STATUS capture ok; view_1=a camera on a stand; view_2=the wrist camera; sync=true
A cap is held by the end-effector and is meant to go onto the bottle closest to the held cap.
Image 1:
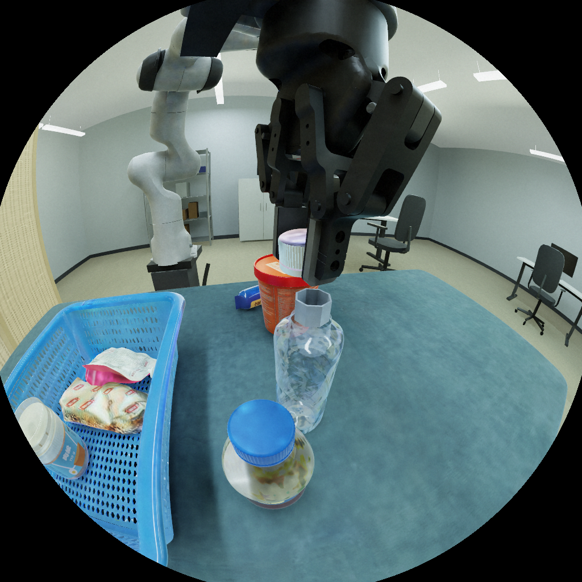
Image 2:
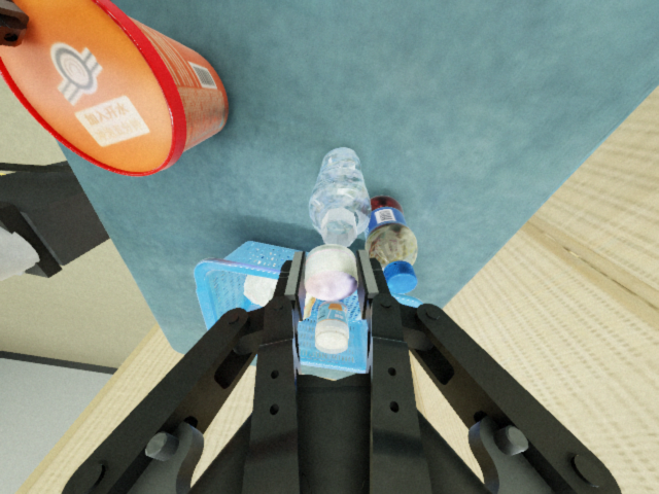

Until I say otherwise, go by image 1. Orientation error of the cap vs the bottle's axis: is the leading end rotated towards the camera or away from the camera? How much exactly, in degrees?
Away, 8°

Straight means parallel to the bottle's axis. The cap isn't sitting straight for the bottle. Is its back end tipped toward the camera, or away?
Toward

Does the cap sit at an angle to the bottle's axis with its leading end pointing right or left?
Right

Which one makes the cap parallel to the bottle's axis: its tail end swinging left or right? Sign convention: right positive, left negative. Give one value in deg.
4

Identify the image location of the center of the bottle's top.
x=313, y=296

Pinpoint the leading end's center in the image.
x=304, y=264

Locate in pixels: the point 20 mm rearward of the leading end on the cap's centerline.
x=303, y=236

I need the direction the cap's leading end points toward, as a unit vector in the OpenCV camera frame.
[0.05, 0.81, 0.58]

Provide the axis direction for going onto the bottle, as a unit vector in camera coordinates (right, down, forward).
[-0.03, 0.88, 0.47]

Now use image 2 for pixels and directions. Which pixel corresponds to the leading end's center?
x=330, y=261

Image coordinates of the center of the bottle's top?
x=338, y=234

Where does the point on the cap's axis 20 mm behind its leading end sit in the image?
x=331, y=287

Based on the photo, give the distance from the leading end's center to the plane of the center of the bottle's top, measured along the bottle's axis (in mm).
23.1 mm

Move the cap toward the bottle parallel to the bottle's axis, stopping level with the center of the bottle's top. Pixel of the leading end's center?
x=332, y=241

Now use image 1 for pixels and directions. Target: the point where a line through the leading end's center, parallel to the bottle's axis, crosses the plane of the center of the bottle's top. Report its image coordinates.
x=302, y=295

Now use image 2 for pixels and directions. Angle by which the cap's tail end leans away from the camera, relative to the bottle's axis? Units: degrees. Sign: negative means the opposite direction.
7

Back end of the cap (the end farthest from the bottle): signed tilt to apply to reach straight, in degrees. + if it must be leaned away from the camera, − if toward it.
-7°

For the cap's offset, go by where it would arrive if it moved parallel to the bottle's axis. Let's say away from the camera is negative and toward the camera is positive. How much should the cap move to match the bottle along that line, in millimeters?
+6.4 mm

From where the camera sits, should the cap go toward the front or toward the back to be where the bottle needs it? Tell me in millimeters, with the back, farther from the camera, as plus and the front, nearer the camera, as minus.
-6.4 mm
